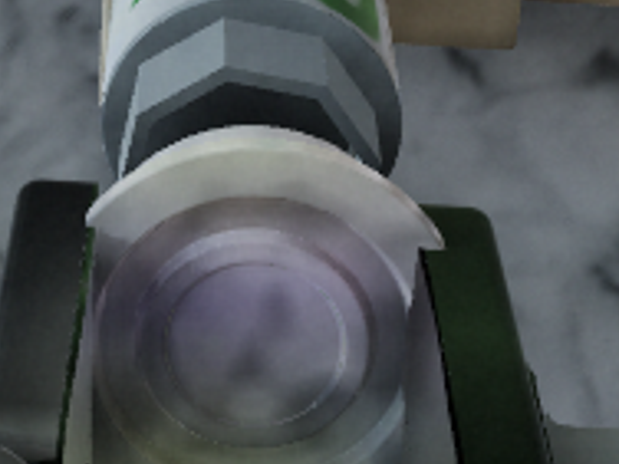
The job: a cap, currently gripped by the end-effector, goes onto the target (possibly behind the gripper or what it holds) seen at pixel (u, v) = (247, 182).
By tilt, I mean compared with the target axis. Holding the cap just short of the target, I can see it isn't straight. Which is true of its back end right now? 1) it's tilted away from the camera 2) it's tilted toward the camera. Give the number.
2
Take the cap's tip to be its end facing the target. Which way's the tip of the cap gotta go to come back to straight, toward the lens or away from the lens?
Toward
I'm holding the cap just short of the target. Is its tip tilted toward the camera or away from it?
Away from the camera.
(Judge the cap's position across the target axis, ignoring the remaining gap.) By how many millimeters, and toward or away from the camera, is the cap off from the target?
5 mm away from the camera.
